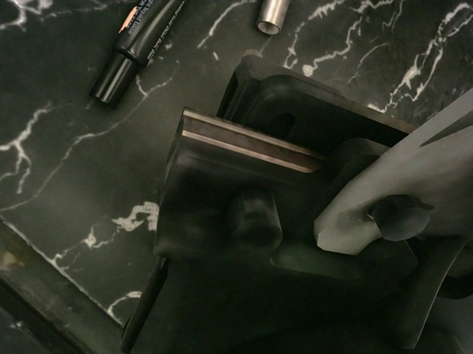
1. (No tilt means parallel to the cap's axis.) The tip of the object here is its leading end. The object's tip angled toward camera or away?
away
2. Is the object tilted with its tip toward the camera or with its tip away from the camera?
It's tilted 6° with its tip away from the camera.
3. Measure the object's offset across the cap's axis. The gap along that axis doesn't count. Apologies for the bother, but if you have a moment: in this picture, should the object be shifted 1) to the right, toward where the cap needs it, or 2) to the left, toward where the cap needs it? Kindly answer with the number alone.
1
